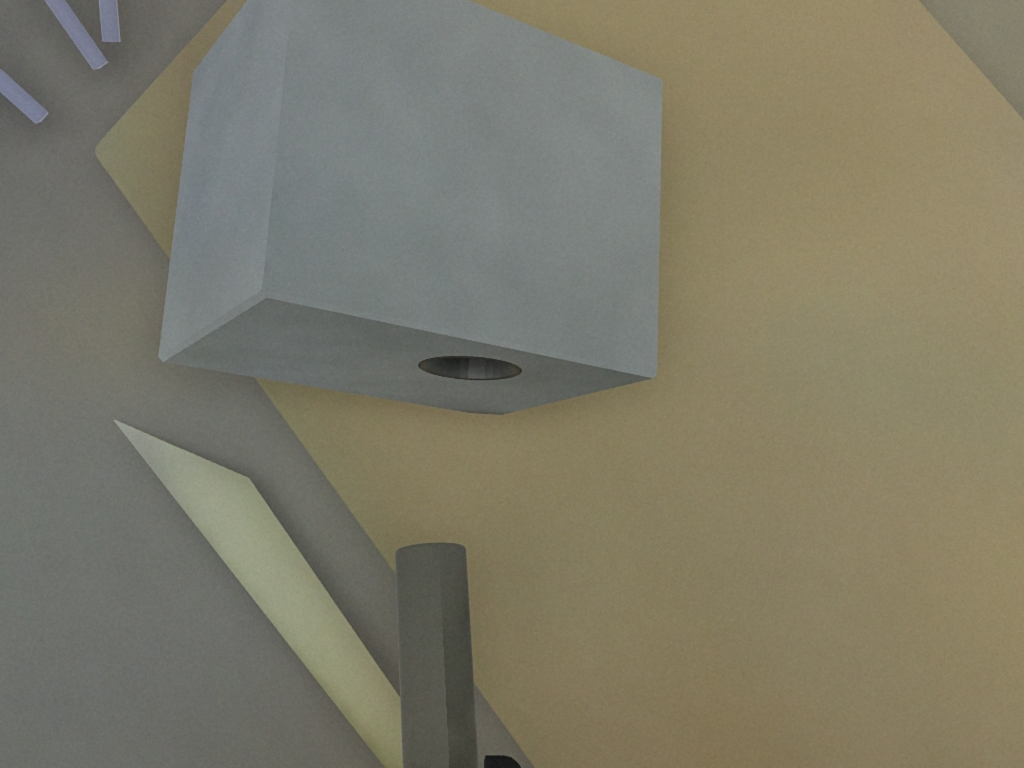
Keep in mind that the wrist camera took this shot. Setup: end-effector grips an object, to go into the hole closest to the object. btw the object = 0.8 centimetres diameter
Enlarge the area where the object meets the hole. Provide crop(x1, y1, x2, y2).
crop(140, 208, 700, 768)
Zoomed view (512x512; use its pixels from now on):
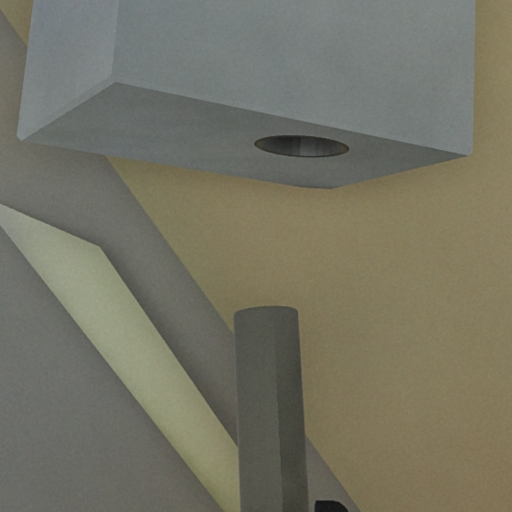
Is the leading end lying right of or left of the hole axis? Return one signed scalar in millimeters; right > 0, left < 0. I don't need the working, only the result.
-3
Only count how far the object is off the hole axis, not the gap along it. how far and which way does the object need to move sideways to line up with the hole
3 mm right
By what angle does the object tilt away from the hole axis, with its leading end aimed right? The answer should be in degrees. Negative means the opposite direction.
-6
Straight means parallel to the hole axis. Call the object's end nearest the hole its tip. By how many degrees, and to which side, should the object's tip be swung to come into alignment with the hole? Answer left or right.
6 degrees, right
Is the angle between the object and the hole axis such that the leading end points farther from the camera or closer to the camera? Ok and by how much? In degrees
7° farther
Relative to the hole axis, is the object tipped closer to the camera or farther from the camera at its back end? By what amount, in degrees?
7° closer
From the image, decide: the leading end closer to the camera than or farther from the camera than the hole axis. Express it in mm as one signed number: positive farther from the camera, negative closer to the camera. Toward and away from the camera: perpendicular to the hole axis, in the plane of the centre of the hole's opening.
0
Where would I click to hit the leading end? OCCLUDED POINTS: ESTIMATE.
(265, 311)
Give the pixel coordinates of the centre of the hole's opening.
(301, 146)
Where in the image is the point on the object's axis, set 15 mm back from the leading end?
(271, 437)
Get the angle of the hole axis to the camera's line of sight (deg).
77
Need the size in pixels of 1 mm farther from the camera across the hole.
1.8
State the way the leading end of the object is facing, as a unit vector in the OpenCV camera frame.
[-0.07, -0.95, 0.32]
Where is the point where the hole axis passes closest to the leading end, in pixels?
(292, 312)
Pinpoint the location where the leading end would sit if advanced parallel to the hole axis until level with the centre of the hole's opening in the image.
(276, 145)
